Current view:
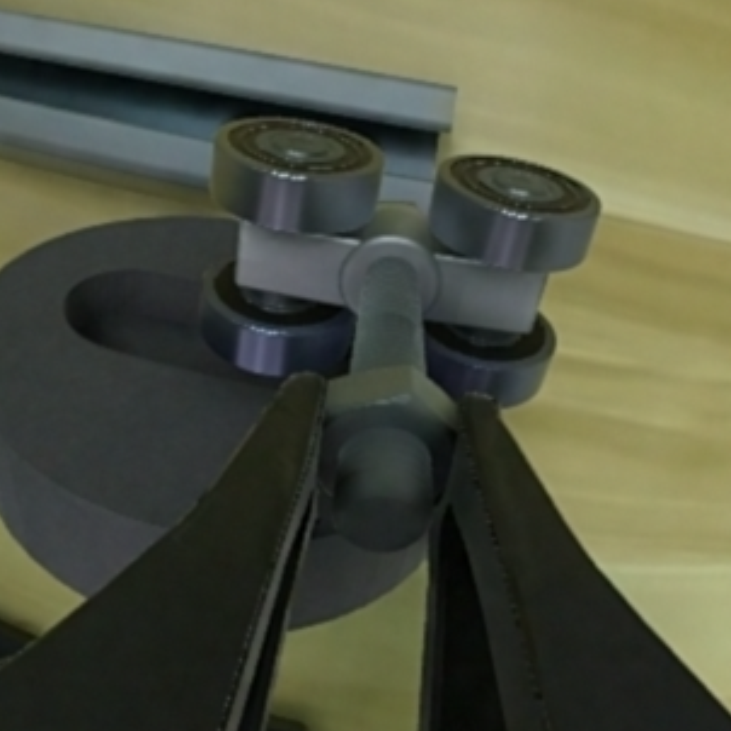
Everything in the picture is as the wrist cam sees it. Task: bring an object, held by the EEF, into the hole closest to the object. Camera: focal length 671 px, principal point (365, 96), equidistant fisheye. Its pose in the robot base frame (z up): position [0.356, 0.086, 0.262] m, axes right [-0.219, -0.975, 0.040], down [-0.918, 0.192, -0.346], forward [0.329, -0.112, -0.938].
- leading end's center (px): (373, 349)
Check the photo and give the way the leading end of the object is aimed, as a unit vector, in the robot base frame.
[-0.76, 0.32, -0.56]
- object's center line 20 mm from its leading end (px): (388, 276)
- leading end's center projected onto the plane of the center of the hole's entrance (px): (370, 362)
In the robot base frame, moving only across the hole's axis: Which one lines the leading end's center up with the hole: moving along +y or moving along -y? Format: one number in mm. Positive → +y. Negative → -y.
31
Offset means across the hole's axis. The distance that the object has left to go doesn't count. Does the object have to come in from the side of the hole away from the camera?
No
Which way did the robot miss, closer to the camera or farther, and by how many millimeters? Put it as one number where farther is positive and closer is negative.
-4 mm
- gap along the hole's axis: 4 mm
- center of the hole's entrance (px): (228, 329)
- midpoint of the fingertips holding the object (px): (387, 416)
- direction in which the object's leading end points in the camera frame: [-0.17, 0.96, 0.24]
